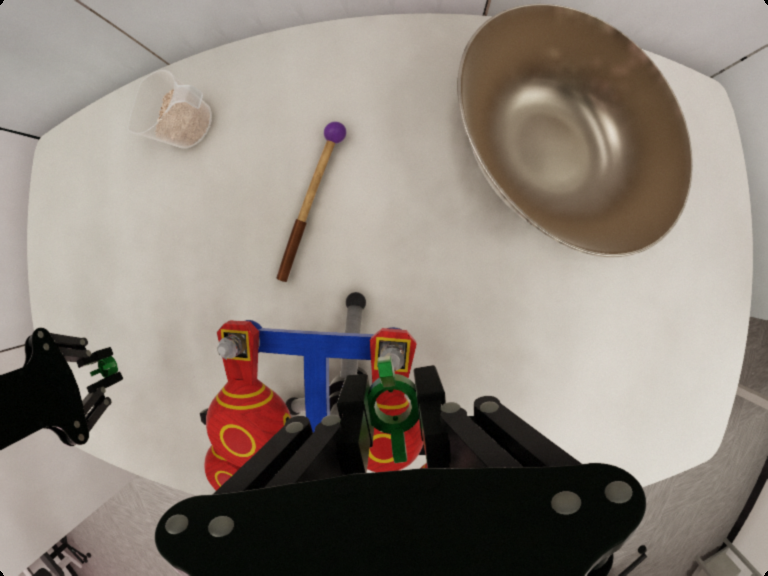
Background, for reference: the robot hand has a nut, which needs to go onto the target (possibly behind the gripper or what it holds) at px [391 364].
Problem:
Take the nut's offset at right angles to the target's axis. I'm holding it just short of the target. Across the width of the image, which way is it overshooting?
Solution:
To the right.
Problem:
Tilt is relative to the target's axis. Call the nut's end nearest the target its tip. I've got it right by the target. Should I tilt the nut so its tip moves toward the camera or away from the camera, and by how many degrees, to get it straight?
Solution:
Tip toward the camera, 9°
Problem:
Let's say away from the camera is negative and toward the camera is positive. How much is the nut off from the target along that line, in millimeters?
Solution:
-2.5 mm
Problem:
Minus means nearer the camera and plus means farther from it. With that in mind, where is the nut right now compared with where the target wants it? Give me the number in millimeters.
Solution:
+2.5 mm
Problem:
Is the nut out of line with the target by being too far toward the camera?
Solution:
No
